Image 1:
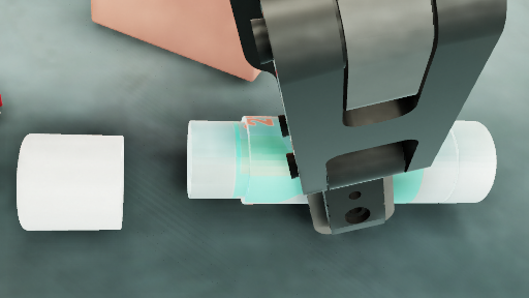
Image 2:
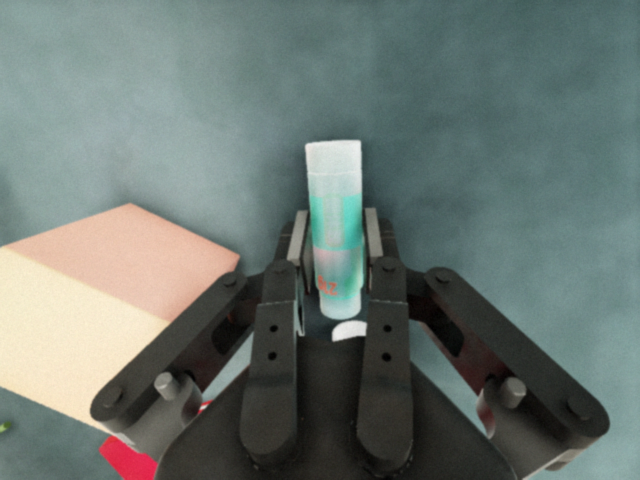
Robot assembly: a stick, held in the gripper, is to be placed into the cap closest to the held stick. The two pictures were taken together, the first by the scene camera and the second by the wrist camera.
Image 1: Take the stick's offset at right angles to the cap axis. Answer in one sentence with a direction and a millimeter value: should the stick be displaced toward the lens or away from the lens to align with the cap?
It should be displaced 2.7 mm toward the lens.
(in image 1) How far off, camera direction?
2.7 mm too far from the camera.
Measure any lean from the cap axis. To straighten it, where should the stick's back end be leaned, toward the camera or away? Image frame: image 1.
It should be leaned away from the camera.
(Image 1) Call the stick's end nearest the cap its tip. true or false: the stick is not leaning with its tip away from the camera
false
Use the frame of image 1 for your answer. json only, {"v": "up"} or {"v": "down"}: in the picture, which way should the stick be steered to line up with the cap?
{"v": "down"}
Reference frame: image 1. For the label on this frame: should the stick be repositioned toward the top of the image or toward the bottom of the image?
Bottom
